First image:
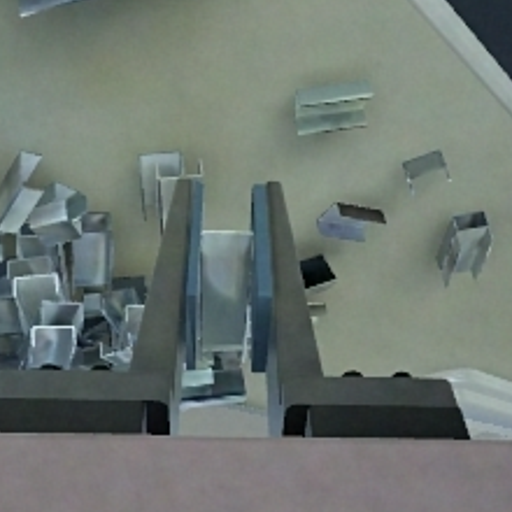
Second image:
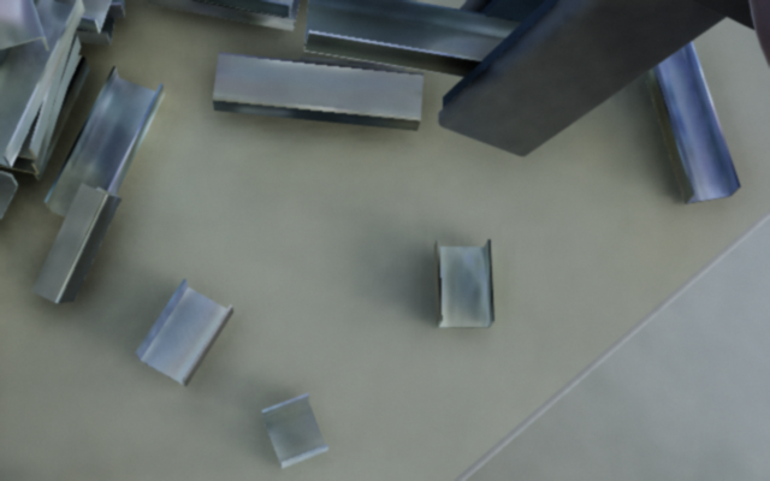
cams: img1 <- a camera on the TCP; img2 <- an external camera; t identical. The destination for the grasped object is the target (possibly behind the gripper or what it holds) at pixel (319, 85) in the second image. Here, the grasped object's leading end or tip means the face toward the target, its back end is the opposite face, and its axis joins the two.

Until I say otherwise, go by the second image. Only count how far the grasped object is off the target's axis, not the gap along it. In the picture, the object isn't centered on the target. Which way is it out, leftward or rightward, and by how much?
Rightward, 22.0 mm
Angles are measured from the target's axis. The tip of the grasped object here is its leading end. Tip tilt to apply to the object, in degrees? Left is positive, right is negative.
-6°
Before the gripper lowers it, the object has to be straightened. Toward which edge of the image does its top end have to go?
Left
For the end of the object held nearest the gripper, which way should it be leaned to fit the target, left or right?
left
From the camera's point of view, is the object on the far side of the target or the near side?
The near side
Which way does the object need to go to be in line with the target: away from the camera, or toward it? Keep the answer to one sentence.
It needs to go away from the camera.
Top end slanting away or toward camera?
away
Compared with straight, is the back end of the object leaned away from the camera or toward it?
Away from the camera
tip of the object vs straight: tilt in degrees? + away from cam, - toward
-11°
